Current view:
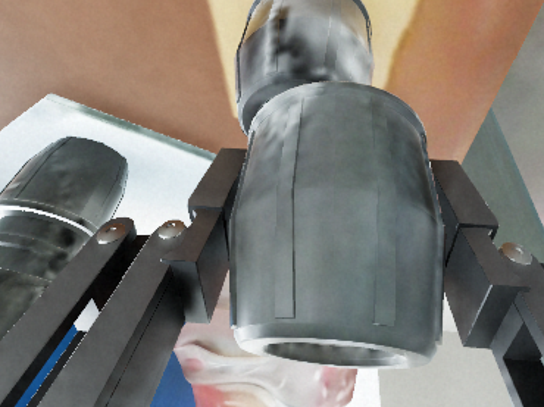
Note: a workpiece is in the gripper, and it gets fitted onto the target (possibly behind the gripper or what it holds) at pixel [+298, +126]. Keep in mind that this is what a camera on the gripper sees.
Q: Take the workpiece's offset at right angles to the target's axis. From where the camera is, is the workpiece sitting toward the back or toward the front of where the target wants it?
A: back
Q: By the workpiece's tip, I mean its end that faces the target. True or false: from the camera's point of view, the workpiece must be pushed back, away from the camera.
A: False
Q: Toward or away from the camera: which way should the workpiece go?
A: Toward the camera
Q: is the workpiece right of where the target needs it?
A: yes
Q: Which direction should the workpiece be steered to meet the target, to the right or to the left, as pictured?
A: It should be steered to the left.
